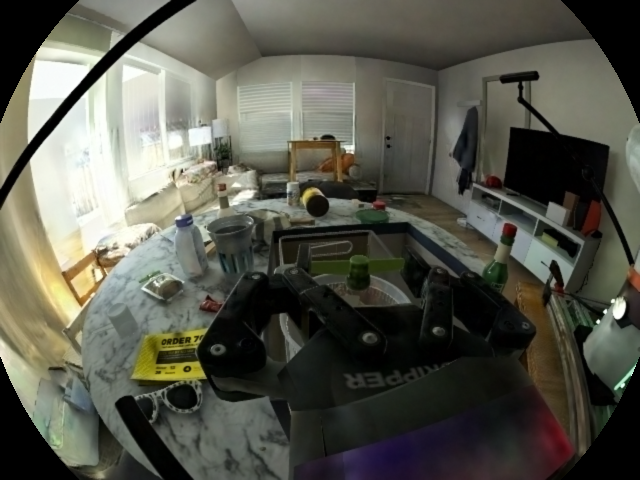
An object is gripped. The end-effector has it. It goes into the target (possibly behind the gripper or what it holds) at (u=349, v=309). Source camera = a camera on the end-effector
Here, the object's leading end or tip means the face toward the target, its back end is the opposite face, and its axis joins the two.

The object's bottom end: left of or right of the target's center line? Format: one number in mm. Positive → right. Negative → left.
5
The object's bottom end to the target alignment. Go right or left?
left
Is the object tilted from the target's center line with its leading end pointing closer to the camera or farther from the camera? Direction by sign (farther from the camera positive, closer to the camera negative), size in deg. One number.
1
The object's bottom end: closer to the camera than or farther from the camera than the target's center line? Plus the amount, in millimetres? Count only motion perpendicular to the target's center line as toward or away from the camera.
closer, 12 mm
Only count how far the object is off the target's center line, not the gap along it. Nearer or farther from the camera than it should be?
nearer
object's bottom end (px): (357, 285)
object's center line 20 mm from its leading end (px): (359, 261)
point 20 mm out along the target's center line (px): (350, 290)
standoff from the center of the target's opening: 35 mm
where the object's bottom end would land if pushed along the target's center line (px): (353, 319)
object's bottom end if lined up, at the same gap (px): (352, 275)
